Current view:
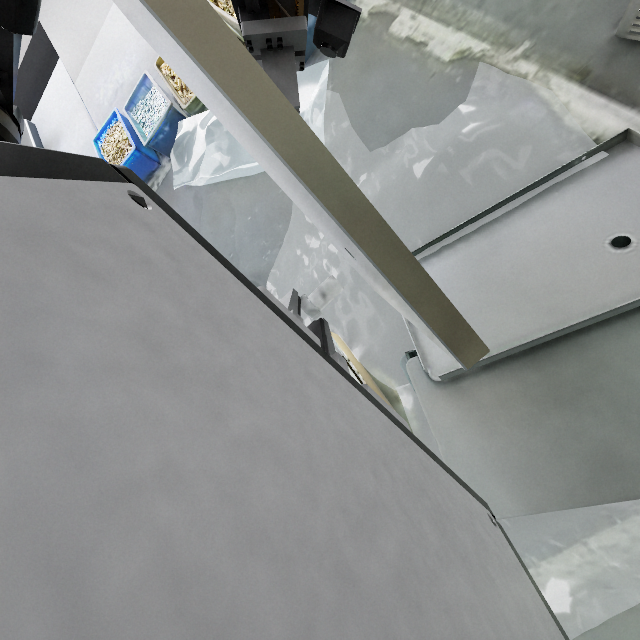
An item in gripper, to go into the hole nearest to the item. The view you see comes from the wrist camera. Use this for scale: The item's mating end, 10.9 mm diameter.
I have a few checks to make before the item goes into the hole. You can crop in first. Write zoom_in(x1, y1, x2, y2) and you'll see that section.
zoom_in(280, 230, 380, 330)
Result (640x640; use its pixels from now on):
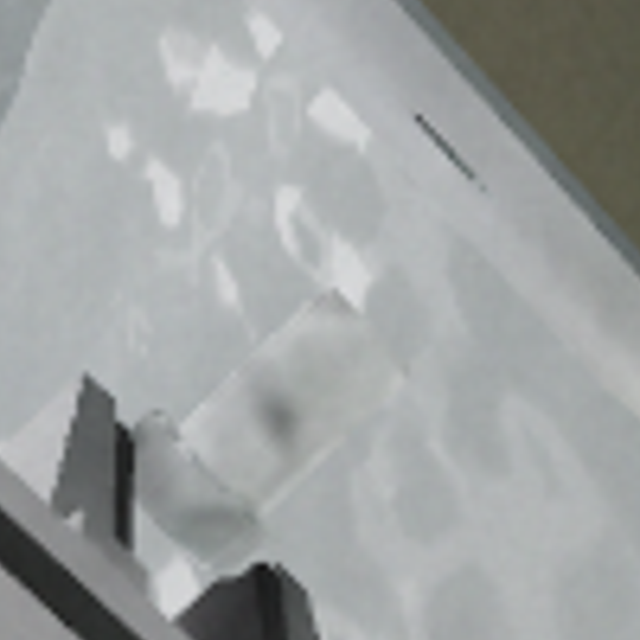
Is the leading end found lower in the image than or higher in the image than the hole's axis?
lower
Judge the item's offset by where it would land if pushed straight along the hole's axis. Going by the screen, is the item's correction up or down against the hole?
The correction is up on the screen.
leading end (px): (372, 327)
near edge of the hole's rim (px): (459, 155)
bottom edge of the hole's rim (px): (502, 208)
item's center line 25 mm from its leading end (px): (168, 521)
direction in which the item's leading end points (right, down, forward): [0.72, -0.68, -0.12]
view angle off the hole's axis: 86.5°
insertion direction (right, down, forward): [0.72, -0.68, -0.16]
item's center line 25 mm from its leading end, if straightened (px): (170, 521)
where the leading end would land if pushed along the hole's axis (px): (498, 206)
